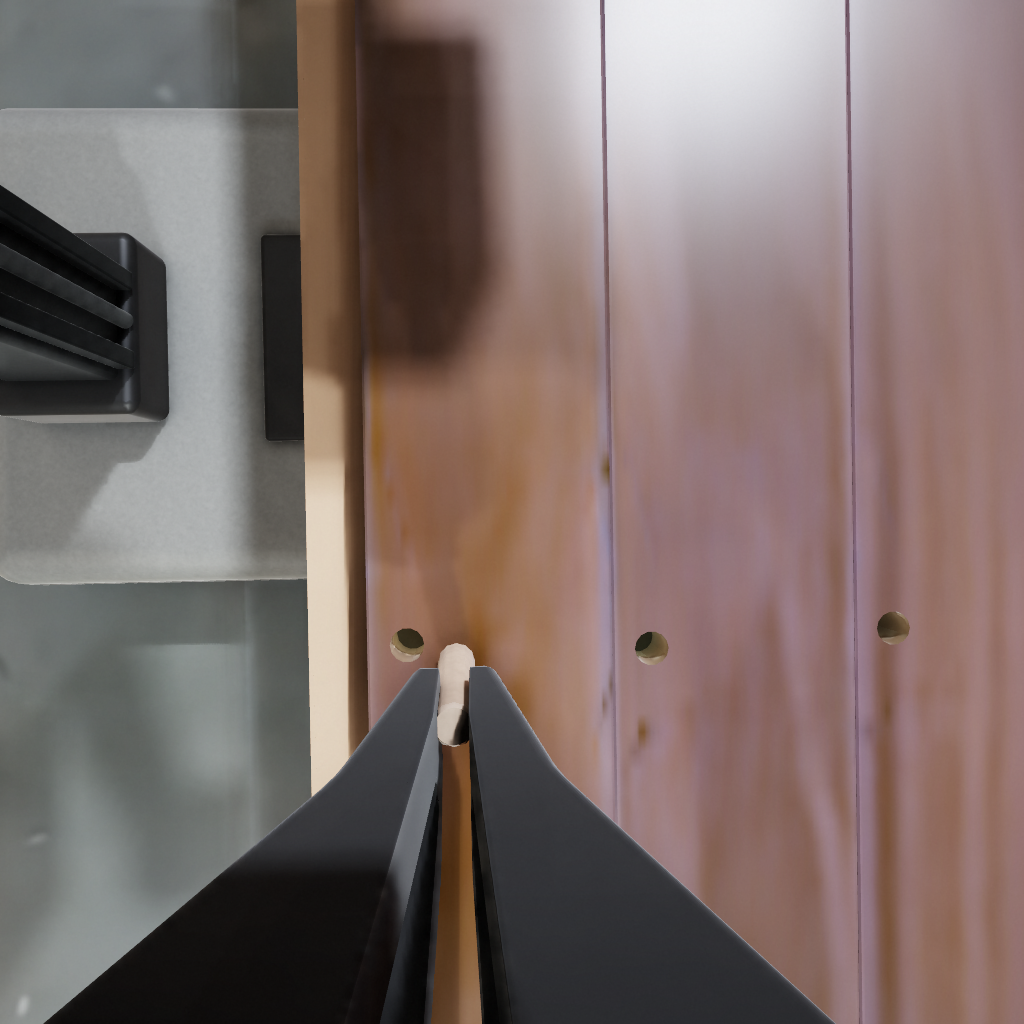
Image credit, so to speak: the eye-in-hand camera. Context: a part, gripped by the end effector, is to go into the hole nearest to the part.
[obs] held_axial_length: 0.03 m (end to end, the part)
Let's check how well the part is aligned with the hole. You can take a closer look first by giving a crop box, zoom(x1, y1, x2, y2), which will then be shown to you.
zoom(370, 560, 610, 800)
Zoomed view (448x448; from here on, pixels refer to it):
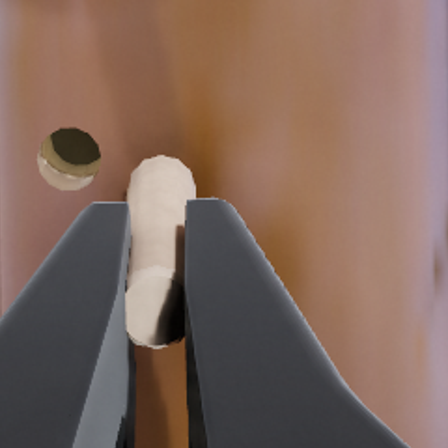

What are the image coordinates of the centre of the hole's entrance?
(69,159)

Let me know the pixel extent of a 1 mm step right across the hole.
11.7

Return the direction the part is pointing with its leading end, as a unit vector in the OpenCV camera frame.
[-0.05, -0.10, 0.99]

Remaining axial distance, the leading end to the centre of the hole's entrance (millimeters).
Can't tell exactly when looking along the axis: about 0 to 12 mm. A look from the side would settle it.

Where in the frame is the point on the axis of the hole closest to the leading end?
(66,164)

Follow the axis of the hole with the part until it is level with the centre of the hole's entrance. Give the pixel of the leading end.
(162,180)

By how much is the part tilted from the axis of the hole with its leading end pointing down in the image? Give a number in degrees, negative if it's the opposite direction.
-5

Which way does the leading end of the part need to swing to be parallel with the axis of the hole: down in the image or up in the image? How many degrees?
down, 5 deg

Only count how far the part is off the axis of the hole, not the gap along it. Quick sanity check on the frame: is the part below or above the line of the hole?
Below

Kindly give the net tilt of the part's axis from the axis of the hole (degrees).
5 deg
